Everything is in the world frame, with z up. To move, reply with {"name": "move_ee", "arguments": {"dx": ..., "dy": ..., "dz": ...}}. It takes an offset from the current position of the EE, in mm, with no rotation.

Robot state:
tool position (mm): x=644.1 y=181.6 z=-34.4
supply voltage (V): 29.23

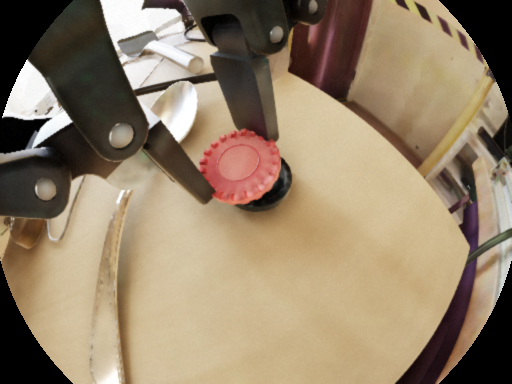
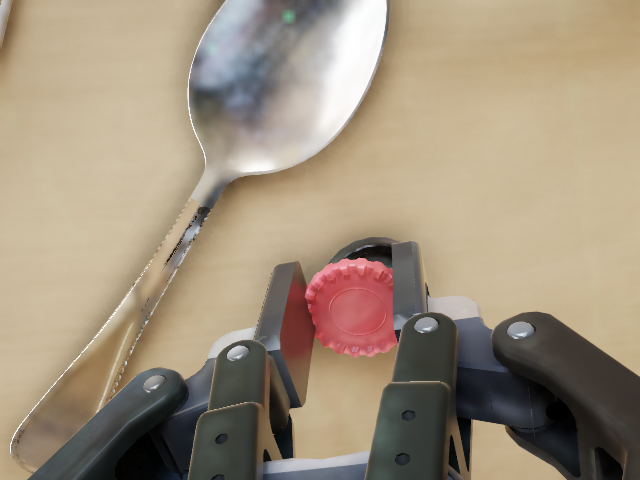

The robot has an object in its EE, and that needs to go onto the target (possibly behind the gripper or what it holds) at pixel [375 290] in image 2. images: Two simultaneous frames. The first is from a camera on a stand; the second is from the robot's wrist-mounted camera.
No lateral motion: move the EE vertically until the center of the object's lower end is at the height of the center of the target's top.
{"name": "move_ee", "arguments": {"dx": 0.0, "dy": 0.0, "dz": -7.5}}
